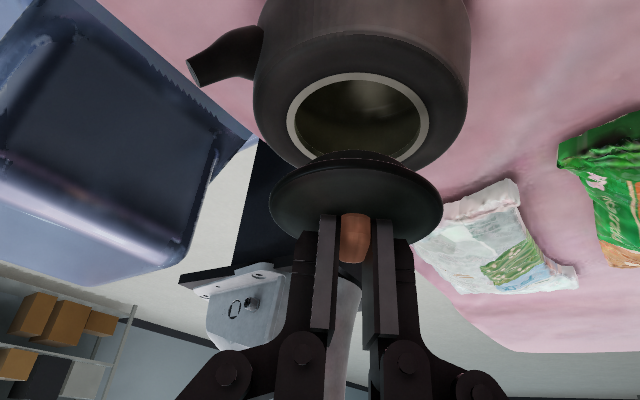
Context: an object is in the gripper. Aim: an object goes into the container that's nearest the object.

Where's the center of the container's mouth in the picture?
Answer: (356, 129)
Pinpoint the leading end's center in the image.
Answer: (355, 185)
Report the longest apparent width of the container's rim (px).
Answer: 126
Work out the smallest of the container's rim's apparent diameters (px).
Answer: 87
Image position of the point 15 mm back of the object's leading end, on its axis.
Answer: (353, 221)
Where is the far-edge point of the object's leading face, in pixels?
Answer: (353, 214)
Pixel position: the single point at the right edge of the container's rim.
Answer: (420, 131)
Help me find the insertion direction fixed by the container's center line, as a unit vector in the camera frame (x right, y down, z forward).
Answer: [0.09, -0.85, 0.53]
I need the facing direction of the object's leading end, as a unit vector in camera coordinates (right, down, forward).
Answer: [0.08, -0.85, 0.53]
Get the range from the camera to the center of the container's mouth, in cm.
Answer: 16.3 cm
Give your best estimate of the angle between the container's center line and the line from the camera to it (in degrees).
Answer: 48
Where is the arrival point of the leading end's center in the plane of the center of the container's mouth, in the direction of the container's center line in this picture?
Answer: (357, 125)
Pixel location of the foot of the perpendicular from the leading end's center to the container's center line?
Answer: (353, 189)
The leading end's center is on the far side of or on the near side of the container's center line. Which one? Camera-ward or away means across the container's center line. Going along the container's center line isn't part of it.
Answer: near side
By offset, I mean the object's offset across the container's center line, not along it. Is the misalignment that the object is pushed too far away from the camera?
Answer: No
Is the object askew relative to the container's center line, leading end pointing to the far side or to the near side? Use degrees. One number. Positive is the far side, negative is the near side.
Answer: 0
